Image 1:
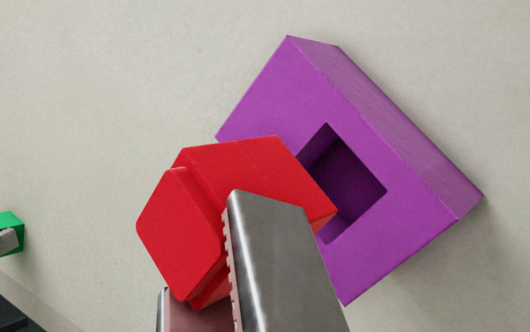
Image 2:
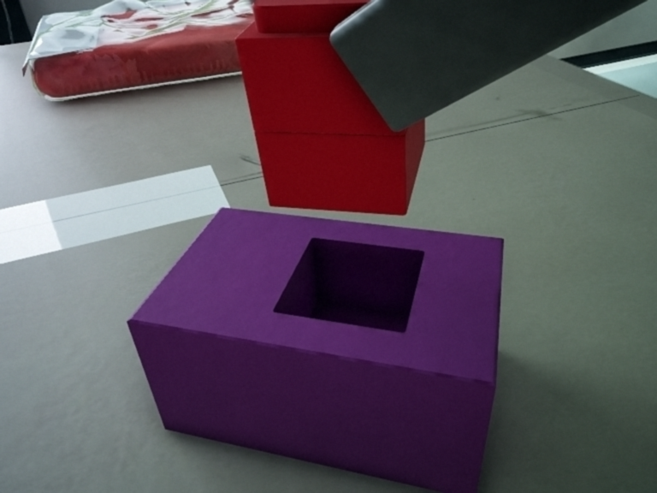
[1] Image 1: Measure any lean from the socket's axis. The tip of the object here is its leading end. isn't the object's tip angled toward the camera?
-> yes
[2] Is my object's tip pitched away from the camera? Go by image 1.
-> No.
